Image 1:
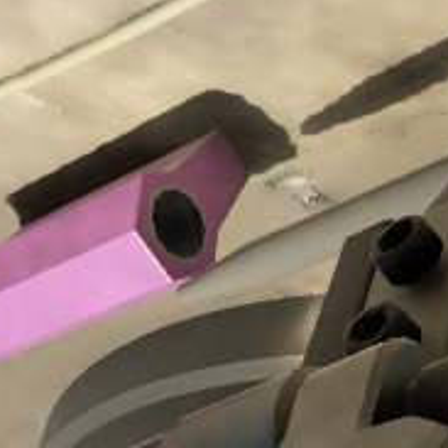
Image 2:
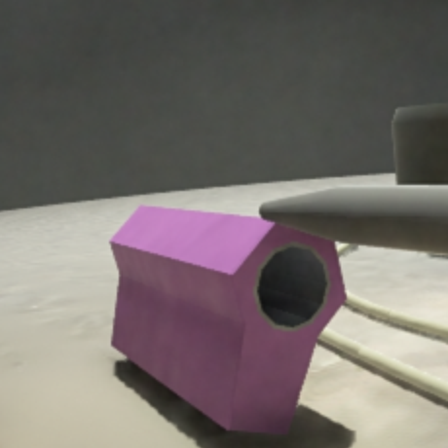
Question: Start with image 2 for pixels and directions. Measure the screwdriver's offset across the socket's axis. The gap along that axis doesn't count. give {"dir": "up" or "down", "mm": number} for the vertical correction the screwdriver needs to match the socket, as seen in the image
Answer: {"dir": "down", "mm": 9}
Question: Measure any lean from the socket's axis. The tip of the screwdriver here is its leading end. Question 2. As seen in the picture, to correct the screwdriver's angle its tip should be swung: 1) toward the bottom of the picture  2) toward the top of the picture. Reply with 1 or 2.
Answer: 2
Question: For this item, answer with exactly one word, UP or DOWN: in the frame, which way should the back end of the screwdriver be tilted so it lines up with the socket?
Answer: DOWN
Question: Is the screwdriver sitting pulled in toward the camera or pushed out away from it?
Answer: Pulled in toward the camera, 6 mm.
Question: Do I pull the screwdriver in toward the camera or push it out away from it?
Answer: Push it out away from the camera, 6 mm.
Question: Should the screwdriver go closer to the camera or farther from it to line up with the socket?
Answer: Farther
